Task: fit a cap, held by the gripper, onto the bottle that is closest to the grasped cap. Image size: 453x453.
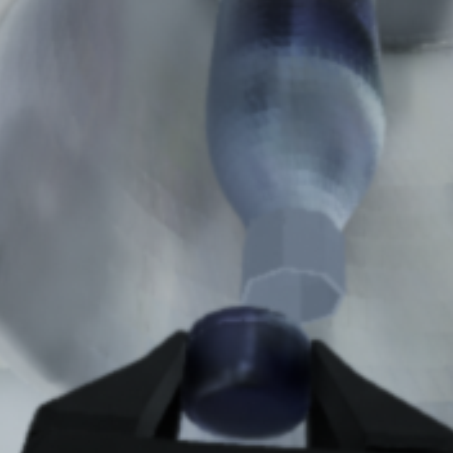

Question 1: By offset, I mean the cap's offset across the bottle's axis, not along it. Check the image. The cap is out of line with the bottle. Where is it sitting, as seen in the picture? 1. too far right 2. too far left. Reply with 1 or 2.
2

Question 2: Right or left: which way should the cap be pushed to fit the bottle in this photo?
It should be pushed to the right.

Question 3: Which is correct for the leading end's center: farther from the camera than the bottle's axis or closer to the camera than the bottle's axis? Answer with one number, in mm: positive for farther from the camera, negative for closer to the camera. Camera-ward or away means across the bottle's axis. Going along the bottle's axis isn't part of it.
7.1

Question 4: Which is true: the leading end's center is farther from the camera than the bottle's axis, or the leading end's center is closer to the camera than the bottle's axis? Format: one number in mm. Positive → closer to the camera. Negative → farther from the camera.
-7.1

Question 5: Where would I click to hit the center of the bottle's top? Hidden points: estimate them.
(292,298)

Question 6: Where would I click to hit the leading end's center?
(248,339)

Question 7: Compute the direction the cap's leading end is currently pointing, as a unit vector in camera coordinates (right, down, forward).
[0.02, -0.81, 0.58]

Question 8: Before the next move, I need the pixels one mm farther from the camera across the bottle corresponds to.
2.0

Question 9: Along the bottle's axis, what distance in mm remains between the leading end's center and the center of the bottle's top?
9.4 mm

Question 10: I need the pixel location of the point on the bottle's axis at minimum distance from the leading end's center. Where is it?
(292,327)

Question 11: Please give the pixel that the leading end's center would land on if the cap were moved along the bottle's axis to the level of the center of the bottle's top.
(250,310)

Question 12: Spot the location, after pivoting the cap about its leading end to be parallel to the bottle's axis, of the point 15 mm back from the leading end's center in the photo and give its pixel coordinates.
(246,388)

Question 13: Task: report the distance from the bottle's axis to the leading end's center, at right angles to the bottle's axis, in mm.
13.7
